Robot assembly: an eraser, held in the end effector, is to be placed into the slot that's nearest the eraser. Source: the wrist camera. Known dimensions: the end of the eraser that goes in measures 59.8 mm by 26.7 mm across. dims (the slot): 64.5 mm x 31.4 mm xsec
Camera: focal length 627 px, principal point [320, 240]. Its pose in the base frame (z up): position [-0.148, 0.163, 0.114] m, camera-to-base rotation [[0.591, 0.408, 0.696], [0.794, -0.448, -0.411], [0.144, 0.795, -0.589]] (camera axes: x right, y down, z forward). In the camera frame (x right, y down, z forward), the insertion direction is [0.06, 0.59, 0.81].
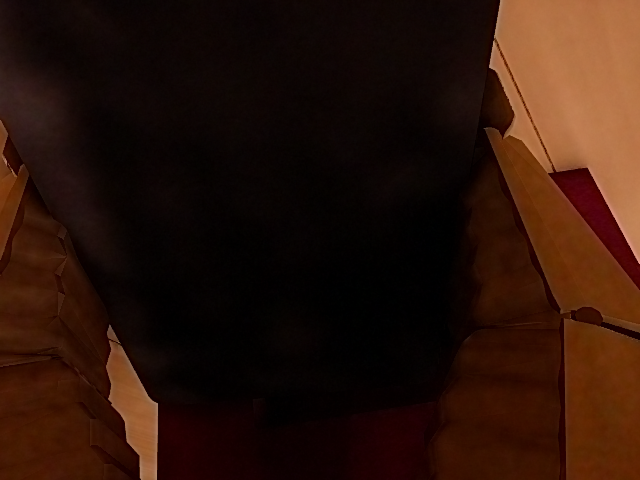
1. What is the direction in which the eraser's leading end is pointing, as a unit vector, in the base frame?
[0.82, -0.55, 0.16]

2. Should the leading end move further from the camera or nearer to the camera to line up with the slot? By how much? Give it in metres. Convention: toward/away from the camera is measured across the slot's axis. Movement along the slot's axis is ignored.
0.006 m further

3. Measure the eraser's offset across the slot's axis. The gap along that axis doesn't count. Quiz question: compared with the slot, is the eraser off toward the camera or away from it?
Toward it

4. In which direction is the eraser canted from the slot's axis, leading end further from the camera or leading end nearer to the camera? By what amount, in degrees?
9 degrees nearer

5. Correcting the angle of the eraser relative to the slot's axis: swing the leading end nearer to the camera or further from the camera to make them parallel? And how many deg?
9 degrees further

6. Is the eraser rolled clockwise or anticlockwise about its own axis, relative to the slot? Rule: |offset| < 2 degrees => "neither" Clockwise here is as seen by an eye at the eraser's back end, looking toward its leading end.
Clockwise

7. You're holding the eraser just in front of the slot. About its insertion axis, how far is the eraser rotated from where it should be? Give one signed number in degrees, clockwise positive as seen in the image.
+4°

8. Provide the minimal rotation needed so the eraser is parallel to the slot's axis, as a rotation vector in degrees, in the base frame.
[5, 8, 1]

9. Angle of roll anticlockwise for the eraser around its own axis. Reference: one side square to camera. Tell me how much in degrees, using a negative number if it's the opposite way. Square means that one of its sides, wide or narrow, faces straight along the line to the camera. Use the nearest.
-6

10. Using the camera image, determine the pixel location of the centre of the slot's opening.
[380, 346]

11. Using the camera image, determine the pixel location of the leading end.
[293, 344]

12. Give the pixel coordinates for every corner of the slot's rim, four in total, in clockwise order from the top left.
[245, 310], [491, 273], [531, 385], [254, 429]

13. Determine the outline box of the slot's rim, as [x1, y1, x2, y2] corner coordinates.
[245, 273, 531, 429]

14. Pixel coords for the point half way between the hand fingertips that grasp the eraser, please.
[267, 147]

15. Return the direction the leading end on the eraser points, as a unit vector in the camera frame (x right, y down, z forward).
[0.07, 0.71, 0.70]

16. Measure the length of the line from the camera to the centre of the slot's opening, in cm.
15.6 cm

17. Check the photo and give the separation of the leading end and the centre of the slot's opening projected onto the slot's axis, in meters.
0.016

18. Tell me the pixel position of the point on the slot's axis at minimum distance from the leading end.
[382, 315]

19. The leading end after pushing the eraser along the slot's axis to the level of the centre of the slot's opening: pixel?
[299, 374]

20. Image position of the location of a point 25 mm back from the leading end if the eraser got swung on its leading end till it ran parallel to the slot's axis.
[280, 284]
